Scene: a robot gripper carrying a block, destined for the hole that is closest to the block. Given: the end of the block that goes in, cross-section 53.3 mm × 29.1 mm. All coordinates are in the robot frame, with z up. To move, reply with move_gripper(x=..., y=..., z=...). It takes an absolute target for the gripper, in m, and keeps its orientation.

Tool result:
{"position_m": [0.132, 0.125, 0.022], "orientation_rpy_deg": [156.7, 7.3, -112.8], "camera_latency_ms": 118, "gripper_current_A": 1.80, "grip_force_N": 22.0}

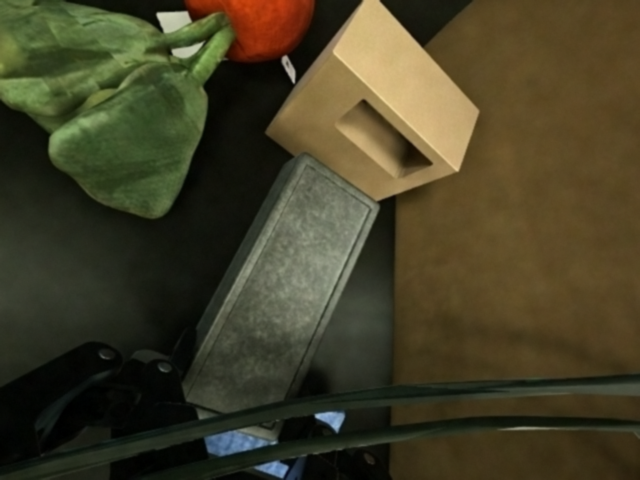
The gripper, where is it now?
[0.132, 0.125, 0.022]
